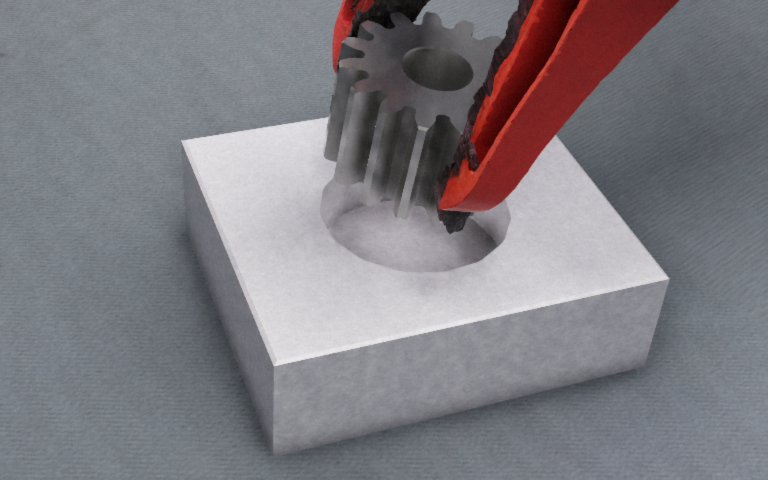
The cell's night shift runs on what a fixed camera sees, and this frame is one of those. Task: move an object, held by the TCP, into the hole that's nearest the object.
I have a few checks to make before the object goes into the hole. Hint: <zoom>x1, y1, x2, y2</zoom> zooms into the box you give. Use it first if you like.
<zoom>220, 40, 580, 400</zoom>
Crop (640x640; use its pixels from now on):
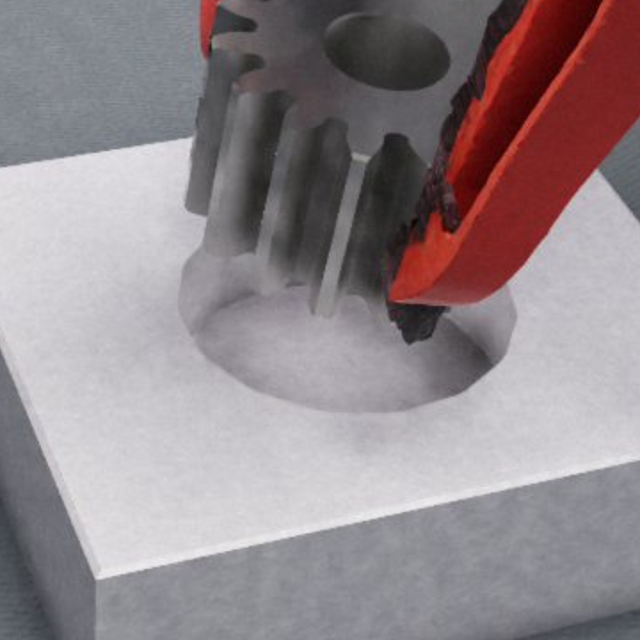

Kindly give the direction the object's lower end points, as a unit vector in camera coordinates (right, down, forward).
[-0.17, 0.71, 0.69]

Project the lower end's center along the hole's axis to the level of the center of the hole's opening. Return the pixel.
[337, 308]

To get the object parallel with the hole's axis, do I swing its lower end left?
no

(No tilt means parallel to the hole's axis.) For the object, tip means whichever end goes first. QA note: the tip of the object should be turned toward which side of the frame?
Right

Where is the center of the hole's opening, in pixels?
[347, 299]

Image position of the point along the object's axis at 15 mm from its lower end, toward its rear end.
[369, 119]

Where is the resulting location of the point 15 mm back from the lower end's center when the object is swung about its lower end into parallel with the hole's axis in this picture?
[356, 113]

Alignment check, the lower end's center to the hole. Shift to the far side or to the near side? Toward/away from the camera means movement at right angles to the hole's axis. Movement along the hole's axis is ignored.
far side

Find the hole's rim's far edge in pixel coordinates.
[357, 199]

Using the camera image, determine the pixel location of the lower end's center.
[347, 211]

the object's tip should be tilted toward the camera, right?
yes

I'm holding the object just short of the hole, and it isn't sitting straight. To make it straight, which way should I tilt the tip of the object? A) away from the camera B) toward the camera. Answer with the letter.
B

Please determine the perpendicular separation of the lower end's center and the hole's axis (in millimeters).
2.4
